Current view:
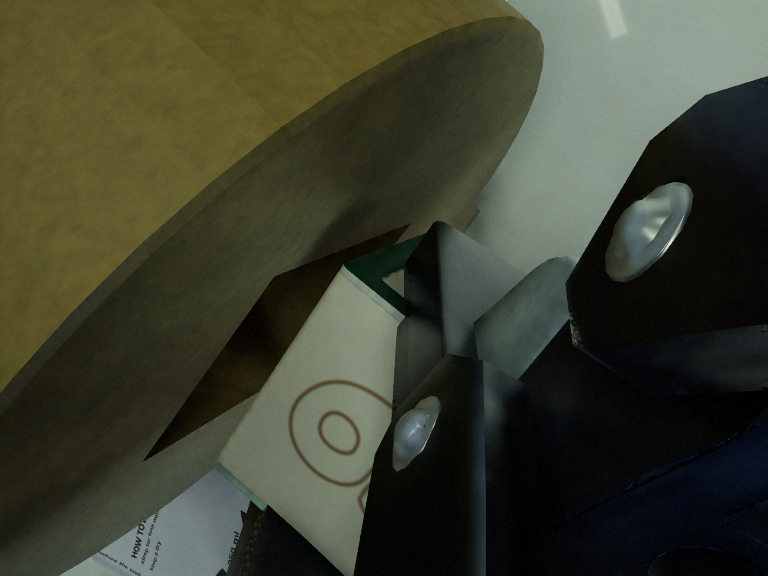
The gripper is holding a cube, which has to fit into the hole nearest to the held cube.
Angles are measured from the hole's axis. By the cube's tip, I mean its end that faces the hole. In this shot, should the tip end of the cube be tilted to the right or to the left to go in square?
It should be tilted to the right.
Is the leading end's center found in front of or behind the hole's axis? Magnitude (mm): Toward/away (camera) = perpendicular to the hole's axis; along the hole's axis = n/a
In front, 3.3 mm
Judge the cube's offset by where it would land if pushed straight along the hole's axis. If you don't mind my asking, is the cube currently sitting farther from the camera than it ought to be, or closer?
closer
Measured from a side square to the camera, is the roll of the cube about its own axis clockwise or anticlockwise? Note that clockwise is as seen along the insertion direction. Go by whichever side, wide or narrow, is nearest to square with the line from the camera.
Anticlockwise
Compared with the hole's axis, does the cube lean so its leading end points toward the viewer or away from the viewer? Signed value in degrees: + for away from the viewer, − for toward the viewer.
1
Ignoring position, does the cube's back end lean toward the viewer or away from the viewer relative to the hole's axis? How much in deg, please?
Toward, 1°
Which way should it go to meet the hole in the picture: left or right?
Left
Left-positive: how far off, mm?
-3.9 mm
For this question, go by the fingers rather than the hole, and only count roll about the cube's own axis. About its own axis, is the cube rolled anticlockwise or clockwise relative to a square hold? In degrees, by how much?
Clockwise, 1°
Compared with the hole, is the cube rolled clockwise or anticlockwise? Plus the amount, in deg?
Clockwise, 7°
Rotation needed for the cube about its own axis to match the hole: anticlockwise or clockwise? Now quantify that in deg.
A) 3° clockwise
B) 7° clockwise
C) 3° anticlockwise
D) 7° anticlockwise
D
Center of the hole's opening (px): (285,334)
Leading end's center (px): (329,337)
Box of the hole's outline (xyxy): [141, 222, 411, 463]
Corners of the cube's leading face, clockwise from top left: (341,263), (429,230), (321,385), (209,464)
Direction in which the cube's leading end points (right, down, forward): [-0.77, -0.62, 0.18]
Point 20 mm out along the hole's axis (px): (391,445)
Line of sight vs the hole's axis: 78°
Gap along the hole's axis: 4.9 mm
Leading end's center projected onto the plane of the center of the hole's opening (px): (303,310)
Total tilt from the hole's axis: 6°
